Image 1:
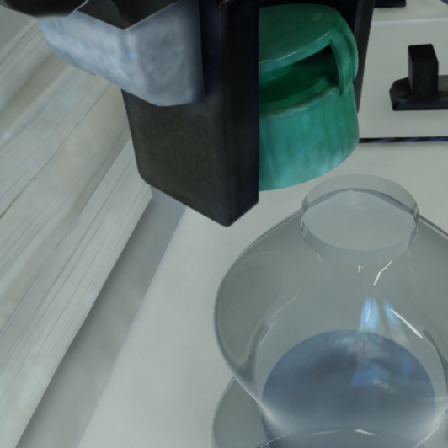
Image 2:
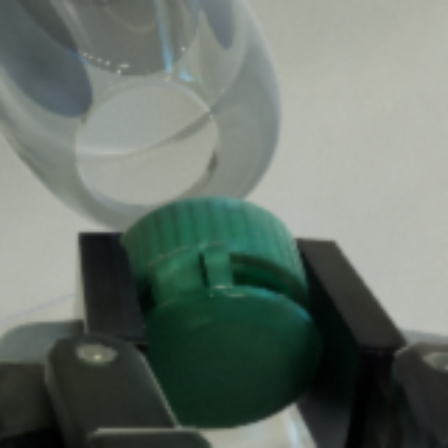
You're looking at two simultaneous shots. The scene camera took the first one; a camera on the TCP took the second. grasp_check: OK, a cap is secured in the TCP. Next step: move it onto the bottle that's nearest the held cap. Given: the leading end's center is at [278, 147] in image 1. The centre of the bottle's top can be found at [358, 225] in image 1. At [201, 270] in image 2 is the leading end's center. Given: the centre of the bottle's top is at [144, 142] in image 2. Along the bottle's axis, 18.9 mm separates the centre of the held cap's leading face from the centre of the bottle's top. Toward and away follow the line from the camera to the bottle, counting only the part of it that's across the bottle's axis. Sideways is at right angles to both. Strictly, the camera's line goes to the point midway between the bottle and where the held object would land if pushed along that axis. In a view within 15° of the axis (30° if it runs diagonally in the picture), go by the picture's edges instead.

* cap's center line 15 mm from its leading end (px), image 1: [260, 67]
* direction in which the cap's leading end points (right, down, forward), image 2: [0.03, -0.63, 0.77]
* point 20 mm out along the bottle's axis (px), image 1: [363, 142]
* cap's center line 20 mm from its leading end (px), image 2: [220, 363]
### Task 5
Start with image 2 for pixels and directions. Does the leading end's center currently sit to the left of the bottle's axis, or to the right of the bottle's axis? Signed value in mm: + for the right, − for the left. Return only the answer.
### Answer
3
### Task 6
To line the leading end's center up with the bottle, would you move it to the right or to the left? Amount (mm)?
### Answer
left, 3 mm
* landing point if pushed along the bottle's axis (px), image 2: [183, 214]
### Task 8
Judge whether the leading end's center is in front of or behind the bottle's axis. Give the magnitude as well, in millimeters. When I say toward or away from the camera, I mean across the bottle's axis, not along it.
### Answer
behind, 15 mm
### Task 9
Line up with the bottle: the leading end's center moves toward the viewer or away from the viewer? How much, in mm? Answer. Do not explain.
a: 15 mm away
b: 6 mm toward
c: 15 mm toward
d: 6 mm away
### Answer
c
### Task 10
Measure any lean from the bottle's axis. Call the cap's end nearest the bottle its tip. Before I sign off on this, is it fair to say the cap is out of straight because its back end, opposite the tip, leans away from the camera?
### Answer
Yes
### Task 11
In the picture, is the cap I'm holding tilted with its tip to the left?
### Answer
No
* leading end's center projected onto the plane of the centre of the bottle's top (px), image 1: [283, 223]
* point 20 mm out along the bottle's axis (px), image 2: [160, 196]
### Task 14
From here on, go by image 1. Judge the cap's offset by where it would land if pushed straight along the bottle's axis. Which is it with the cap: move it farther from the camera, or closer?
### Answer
Move it closer to the camera, 1 mm.
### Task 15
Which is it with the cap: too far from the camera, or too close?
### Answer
Too far from the camera, 1 mm.
